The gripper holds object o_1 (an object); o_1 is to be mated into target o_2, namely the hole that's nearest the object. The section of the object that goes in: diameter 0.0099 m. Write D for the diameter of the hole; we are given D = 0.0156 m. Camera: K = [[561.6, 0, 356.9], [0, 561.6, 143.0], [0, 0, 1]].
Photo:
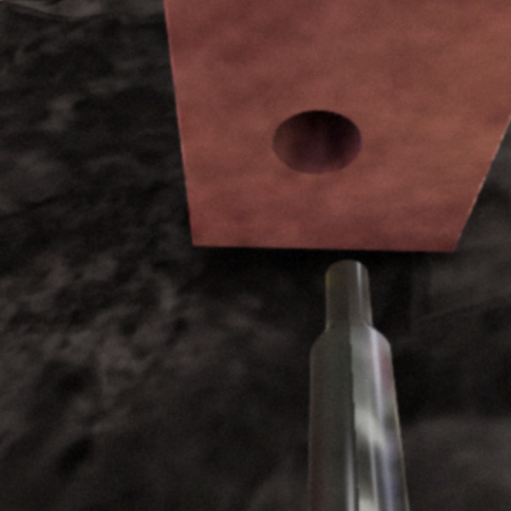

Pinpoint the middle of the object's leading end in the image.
(346, 274)
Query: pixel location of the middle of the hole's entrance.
(317, 144)
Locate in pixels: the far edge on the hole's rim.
(319, 174)
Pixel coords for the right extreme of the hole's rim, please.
(362, 142)
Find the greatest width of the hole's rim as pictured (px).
90 px
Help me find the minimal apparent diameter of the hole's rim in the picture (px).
64 px
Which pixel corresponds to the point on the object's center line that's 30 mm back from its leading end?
(357, 498)
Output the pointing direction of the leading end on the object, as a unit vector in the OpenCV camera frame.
[-0.05, -0.56, 0.83]
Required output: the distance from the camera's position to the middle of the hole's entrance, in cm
9.8 cm
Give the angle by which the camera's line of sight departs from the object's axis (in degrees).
47 degrees
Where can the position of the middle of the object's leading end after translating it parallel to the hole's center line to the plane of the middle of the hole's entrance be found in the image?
(339, 149)
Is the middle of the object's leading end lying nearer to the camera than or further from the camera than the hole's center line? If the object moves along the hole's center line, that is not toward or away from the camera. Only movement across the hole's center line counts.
Further
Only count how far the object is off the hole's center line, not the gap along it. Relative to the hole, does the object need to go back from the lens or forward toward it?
Forward toward the lens, 2 mm.
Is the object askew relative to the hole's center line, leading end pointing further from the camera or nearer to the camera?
Further
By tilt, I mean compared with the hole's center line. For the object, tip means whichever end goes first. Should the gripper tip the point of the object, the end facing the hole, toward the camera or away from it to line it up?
Toward the camera
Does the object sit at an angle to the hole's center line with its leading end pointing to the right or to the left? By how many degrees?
Right, 1 degree
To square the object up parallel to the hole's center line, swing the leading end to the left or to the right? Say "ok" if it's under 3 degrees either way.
ok
